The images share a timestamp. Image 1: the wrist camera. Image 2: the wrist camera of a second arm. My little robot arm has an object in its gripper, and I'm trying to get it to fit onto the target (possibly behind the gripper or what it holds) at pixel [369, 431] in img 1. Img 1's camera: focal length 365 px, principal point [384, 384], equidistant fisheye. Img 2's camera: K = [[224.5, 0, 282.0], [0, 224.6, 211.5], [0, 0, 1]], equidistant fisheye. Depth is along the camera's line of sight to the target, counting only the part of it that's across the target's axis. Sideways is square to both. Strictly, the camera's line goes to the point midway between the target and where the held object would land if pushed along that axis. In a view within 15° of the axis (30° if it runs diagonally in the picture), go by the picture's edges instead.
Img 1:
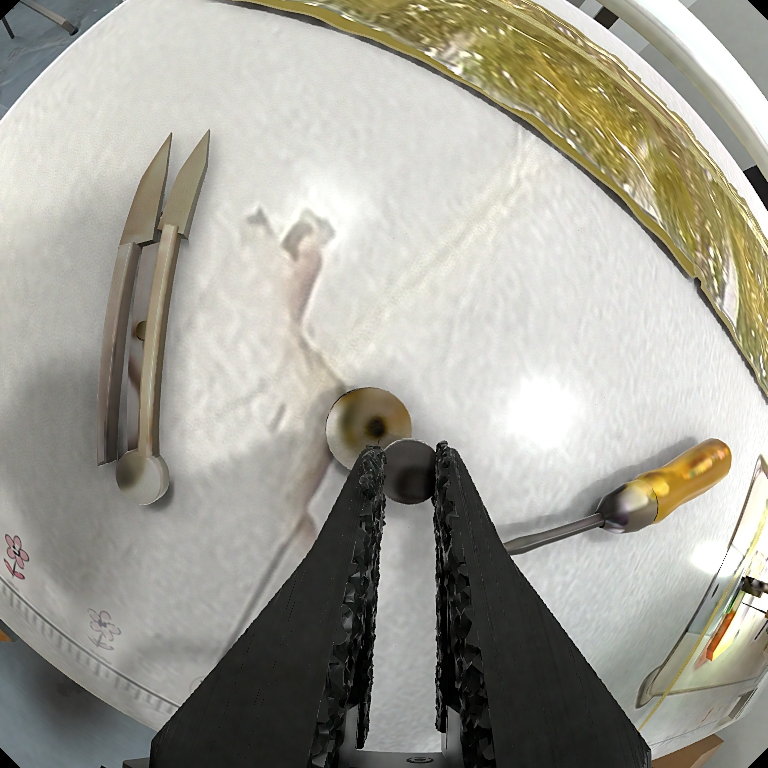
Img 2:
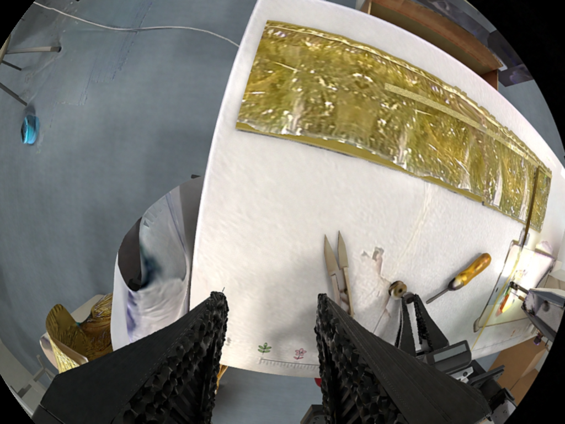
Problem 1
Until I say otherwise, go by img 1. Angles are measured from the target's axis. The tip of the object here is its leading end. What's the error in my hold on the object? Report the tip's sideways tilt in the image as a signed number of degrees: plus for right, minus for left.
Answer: 14°
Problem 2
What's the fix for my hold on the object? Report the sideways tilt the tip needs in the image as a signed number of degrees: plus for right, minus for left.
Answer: -14°
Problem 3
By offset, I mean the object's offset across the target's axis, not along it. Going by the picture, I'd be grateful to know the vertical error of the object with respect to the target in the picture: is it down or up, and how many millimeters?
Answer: Down, 9.9 mm
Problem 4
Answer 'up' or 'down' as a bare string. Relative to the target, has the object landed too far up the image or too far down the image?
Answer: down
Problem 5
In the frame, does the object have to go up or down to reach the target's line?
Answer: It has to go up in the frame.
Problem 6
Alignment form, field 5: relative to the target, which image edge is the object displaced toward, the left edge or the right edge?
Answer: Right edge
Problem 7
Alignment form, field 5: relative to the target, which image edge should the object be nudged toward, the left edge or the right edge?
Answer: Left edge
